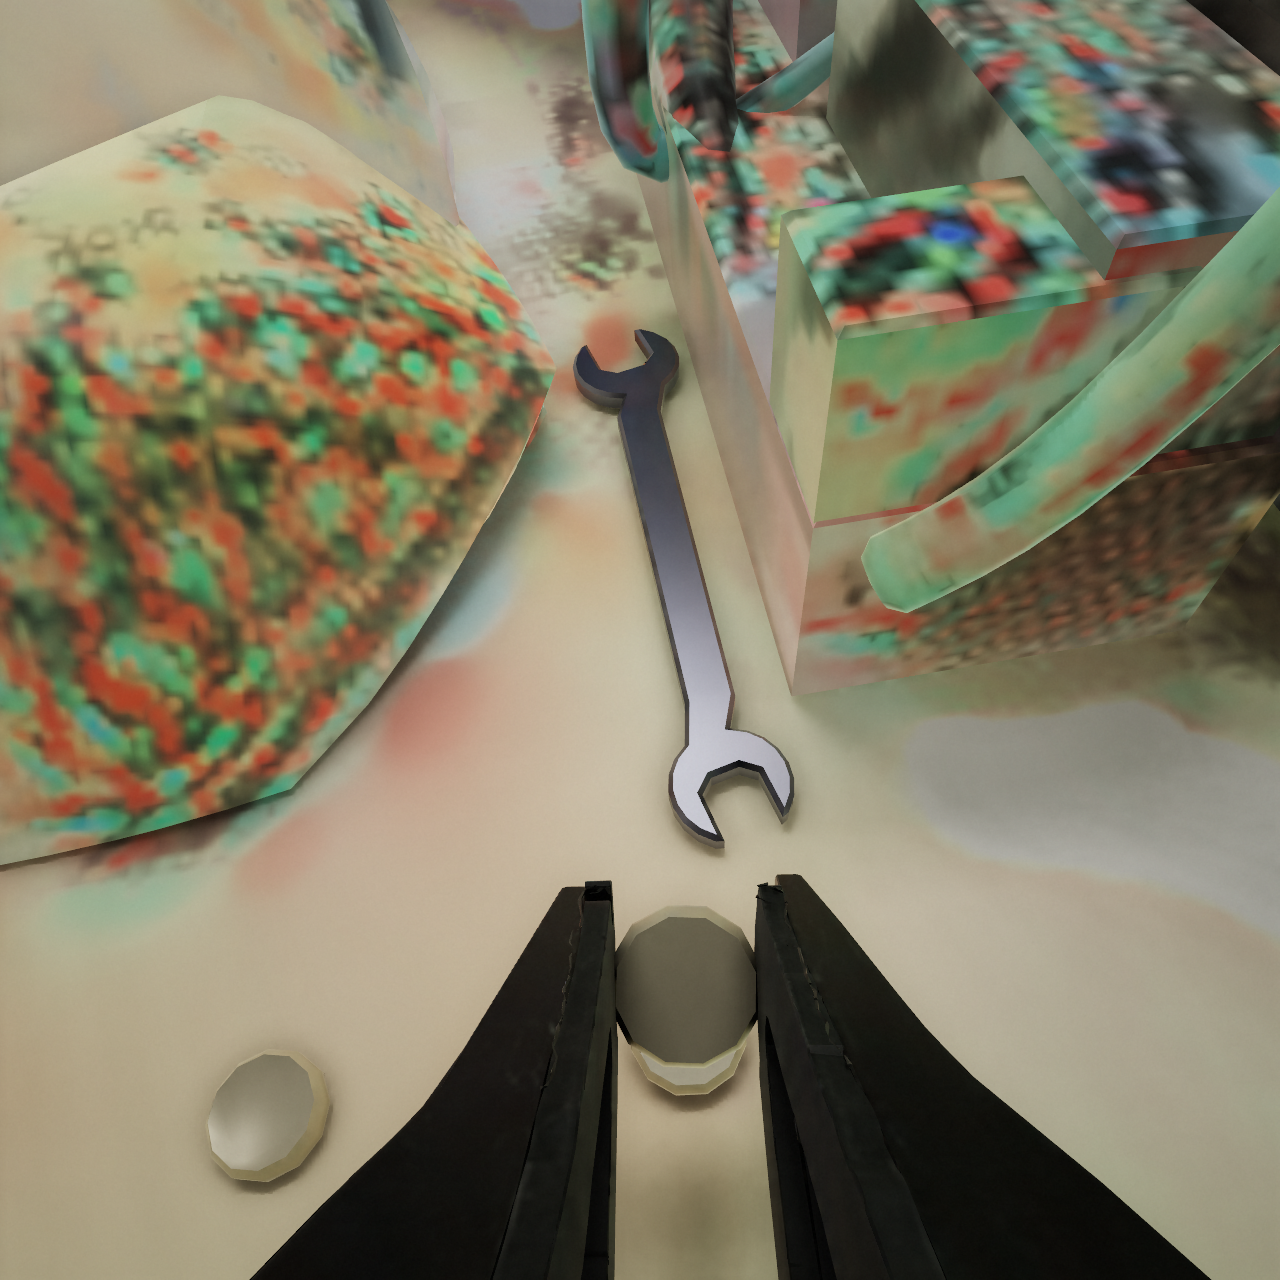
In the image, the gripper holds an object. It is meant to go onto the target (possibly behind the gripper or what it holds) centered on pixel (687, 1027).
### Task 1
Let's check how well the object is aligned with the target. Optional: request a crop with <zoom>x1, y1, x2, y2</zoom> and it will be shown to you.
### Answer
<zoom>460, 790, 810, 1140</zoom>
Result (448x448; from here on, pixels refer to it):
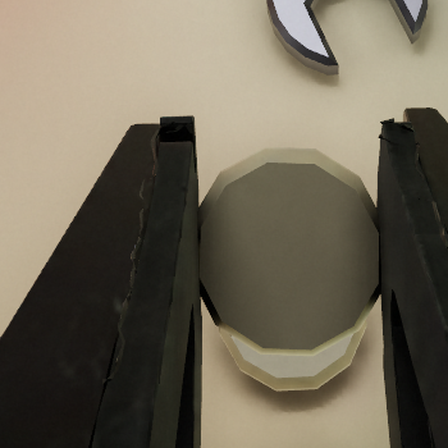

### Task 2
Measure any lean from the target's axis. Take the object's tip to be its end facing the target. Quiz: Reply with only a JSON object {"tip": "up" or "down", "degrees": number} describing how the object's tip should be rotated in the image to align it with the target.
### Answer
{"tip": "down", "degrees": 27.3}

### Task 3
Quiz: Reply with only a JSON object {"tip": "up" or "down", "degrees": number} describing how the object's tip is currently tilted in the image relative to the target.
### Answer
{"tip": "up", "degrees": 27.3}
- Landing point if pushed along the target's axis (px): [295, 323]

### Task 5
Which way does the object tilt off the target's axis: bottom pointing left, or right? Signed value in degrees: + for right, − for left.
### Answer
-2.1

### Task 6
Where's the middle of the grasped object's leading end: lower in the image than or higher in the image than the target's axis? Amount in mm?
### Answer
2.0 mm lower
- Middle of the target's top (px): [291, 303]

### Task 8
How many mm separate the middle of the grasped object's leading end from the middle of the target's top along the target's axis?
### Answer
Can't tell exactly when looking along the axis: about 23 to 37 mm. A side view would settle it.
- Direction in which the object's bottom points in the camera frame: [0.02, 0.13, 0.99]
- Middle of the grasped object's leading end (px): [287, 242]
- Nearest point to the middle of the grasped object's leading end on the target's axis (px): [282, 218]
